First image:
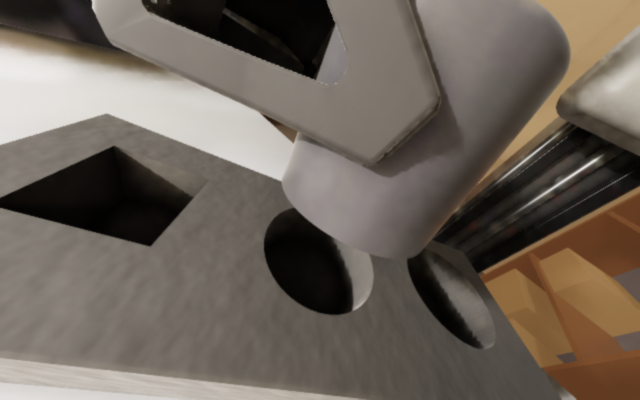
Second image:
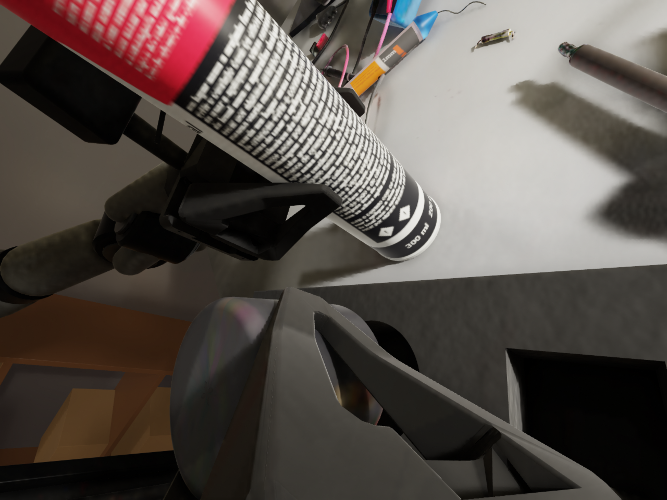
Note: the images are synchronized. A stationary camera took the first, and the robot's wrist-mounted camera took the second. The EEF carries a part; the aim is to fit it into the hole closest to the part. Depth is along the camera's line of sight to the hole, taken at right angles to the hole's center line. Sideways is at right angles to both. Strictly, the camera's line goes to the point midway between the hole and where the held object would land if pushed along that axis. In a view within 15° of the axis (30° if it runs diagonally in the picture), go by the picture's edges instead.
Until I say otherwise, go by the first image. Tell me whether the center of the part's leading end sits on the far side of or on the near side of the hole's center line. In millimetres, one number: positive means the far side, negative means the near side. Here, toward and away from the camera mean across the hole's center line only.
-2
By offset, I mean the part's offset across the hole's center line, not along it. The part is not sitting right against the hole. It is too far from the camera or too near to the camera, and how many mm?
Too near to the camera, by 2 mm.
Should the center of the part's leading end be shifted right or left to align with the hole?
right
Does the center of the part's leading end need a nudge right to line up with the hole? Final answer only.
yes
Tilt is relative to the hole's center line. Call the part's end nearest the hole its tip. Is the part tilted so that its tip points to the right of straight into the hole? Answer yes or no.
yes
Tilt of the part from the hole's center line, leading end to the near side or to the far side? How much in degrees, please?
8 degrees to the near side
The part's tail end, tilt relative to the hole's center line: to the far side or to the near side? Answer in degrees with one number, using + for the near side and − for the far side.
-8
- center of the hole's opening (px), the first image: [323, 249]
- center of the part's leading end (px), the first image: [352, 201]
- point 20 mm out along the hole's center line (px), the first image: [344, 222]
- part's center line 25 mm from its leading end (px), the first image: [388, 136]
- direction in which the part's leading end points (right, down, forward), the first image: [-0.37, 0.82, 0.43]
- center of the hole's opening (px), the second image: [366, 377]
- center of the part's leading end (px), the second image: [327, 371]
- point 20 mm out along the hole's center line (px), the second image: [340, 374]
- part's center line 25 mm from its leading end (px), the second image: [279, 380]
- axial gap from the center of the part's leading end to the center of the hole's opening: 32 mm
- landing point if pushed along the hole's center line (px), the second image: [371, 377]
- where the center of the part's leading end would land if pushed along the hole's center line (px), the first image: [317, 249]
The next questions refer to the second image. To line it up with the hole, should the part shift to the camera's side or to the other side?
the other side
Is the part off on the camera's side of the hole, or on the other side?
the camera's side
